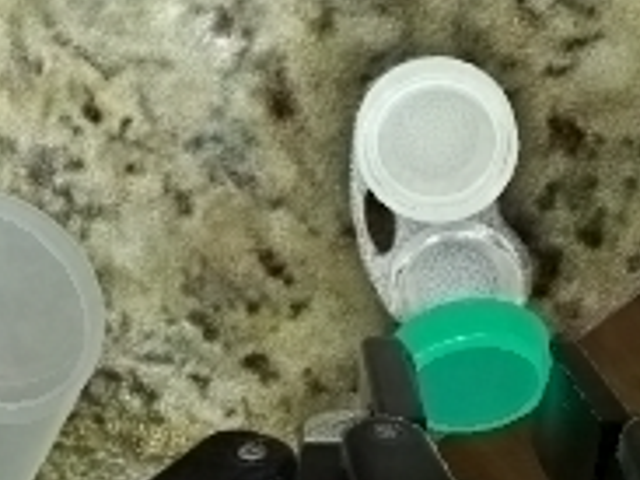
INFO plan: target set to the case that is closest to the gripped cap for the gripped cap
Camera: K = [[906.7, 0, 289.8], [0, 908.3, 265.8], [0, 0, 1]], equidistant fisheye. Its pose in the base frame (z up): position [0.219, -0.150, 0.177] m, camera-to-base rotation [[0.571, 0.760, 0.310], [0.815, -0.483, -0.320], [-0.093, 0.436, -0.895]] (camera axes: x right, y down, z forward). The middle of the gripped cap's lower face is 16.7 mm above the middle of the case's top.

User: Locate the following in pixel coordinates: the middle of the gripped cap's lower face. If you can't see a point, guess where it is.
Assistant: (467, 352)
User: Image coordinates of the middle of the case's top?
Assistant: (458, 293)
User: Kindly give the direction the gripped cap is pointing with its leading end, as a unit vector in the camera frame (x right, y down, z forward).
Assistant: [0.01, -0.72, 0.70]
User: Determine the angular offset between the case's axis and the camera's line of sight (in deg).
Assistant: 28°
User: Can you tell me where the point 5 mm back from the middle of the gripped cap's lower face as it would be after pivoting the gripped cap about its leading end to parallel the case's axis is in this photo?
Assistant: (469, 366)
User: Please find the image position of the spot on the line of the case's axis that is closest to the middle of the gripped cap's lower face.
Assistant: (465, 335)
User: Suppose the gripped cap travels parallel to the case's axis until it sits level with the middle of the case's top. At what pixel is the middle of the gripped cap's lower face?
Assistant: (461, 310)
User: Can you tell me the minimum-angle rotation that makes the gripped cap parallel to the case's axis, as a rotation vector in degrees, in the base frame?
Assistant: [-8, -19, 0]
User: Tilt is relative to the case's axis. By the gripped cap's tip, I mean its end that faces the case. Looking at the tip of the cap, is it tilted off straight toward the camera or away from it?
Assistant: Toward
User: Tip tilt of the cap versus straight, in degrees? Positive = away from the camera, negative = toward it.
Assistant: -20°
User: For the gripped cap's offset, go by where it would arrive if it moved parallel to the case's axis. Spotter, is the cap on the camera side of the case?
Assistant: No
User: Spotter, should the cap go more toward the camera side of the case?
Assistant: Yes
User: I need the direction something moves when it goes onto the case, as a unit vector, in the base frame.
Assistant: [0.00, 0.00, -1.00]
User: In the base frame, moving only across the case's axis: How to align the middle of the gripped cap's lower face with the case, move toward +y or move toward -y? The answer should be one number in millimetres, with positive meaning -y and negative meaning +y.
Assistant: -1
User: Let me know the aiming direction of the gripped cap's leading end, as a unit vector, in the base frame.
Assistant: [-0.32, 0.13, -0.94]
